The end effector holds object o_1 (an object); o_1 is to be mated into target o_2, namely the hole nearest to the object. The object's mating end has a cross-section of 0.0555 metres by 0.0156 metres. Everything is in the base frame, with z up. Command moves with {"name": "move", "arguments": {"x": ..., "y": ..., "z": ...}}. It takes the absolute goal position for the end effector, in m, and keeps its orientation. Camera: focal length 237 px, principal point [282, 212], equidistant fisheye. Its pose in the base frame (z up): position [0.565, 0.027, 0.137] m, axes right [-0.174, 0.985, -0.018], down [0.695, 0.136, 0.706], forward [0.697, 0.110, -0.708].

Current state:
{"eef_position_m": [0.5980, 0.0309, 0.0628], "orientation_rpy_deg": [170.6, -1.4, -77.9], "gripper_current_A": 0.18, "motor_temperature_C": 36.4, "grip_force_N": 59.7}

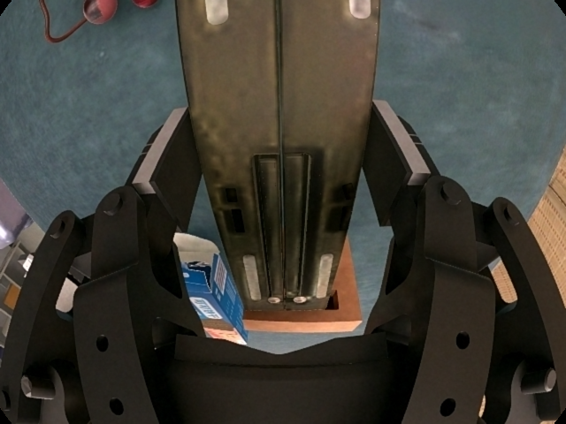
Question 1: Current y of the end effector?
0.0309
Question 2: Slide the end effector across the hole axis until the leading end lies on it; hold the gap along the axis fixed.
{"name": "move", "arguments": {"x": 0.5968, "y": 0.0417, "z": 0.0593}}
